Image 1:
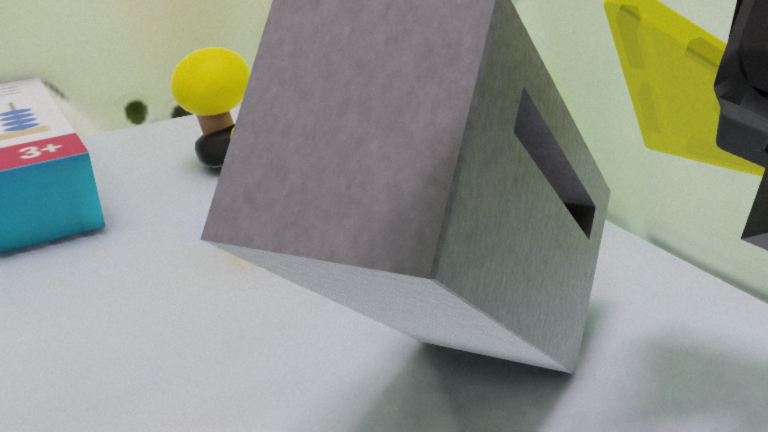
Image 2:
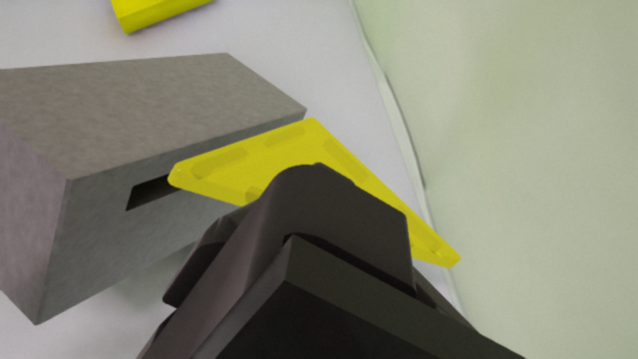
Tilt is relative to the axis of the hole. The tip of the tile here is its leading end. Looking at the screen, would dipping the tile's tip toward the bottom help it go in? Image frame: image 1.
Yes

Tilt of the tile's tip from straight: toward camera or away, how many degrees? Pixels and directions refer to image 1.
Away, 3°

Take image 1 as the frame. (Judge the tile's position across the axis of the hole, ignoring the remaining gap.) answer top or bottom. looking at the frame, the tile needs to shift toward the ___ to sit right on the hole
bottom
